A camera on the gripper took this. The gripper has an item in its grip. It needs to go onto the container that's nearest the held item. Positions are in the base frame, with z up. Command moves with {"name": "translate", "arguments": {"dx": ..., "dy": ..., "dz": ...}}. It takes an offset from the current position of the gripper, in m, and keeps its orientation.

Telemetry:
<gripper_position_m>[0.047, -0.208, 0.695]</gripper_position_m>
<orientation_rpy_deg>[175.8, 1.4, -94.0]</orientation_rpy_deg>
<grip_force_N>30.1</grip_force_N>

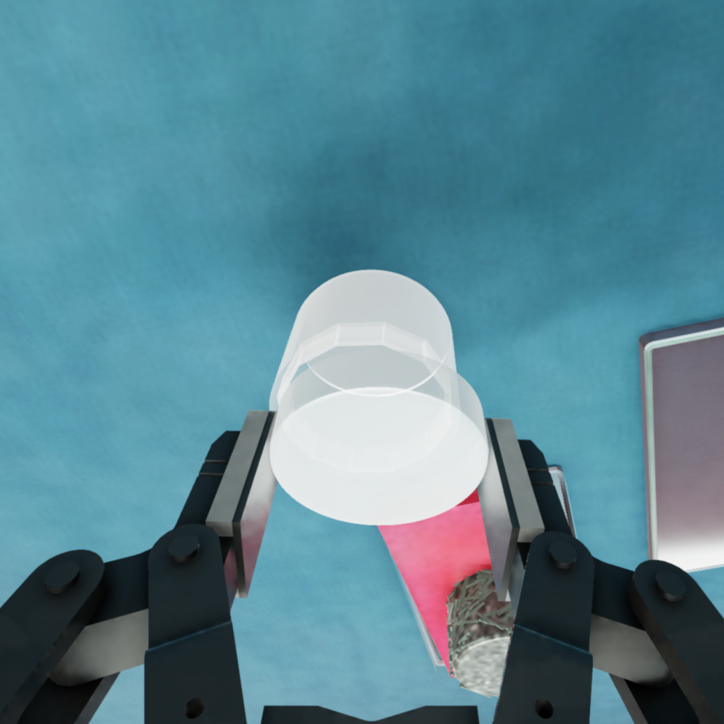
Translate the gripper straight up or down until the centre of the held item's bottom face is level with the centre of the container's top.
{"name": "translate", "arguments": {"dx": 0.000, "dy": 0.000, "dz": -0.005}}
